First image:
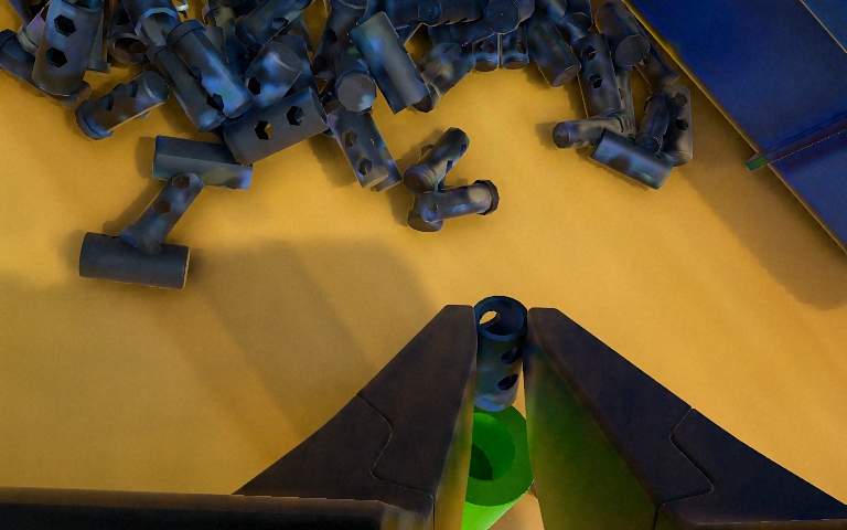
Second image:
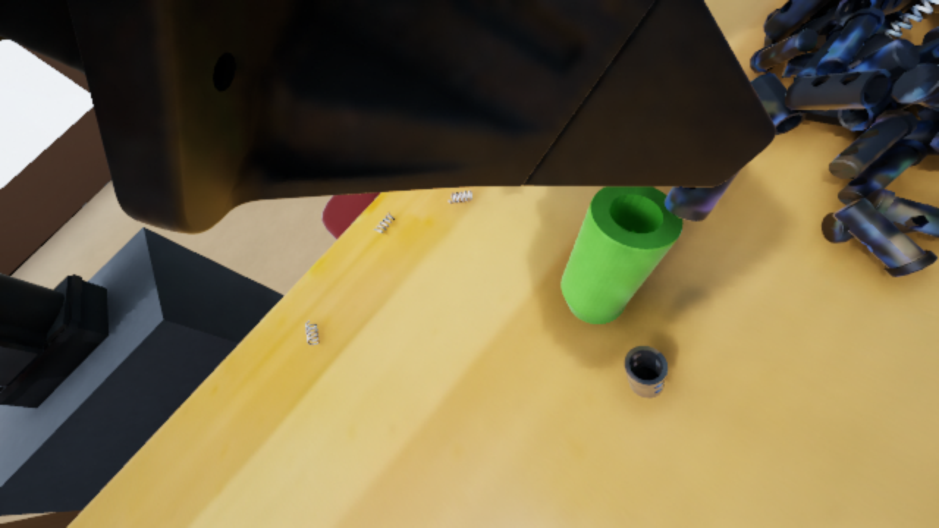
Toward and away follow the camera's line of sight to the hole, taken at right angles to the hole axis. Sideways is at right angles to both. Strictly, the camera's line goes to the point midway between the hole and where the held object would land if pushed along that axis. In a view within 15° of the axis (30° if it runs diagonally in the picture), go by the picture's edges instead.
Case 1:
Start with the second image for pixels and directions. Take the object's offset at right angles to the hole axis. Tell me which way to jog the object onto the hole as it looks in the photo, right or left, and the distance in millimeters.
Left, 7.6 millimeters
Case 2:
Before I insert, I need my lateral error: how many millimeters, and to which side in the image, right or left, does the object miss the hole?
7.6 mm, right
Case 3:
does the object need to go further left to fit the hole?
yes
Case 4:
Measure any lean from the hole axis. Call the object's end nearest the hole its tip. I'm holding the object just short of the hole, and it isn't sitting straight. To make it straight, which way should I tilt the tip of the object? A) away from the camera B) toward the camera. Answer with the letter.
A
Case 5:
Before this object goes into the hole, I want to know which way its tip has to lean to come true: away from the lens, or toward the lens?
Away from the lens
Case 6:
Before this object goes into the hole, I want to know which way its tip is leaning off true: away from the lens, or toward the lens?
Toward the lens
